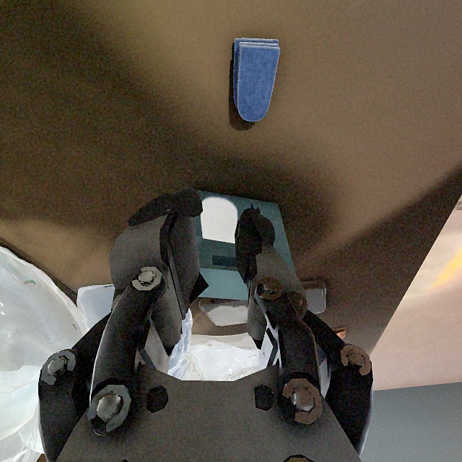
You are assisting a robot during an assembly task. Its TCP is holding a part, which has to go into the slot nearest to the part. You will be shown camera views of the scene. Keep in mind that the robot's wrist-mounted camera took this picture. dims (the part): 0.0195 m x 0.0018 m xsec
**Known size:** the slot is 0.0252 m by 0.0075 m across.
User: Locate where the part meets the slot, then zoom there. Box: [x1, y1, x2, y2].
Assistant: [140, 160, 270, 290]
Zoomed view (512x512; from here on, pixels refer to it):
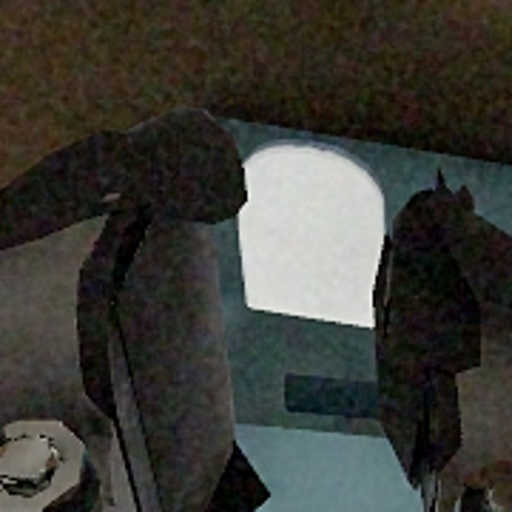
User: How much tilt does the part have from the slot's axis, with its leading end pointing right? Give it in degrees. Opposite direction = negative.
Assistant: 10.1
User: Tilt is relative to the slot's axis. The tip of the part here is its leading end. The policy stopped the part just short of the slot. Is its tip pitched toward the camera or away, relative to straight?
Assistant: Its tip is pitched away from the camera.
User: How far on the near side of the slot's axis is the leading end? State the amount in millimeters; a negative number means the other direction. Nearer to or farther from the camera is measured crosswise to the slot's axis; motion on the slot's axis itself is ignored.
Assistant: 7.7
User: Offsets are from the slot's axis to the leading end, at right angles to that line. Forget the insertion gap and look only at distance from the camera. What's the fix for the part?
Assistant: Move it away from the camera.
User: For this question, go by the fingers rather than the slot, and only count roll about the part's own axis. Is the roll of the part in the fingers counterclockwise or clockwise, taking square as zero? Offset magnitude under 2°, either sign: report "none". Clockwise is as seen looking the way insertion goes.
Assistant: Clockwise
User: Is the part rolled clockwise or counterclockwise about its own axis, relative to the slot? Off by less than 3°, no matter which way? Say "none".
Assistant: Clockwise
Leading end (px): (314,313)
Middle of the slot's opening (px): (359,399)
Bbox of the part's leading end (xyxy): [246, 297, 382, 330]
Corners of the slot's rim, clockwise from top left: (284,372), (429,388), (433,425), (284,410)
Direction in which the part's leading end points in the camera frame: [-0.02, 0.54, 0.84]
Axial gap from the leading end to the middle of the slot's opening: 24.5 mm
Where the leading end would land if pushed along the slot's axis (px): (280,408)
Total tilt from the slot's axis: 16.2°
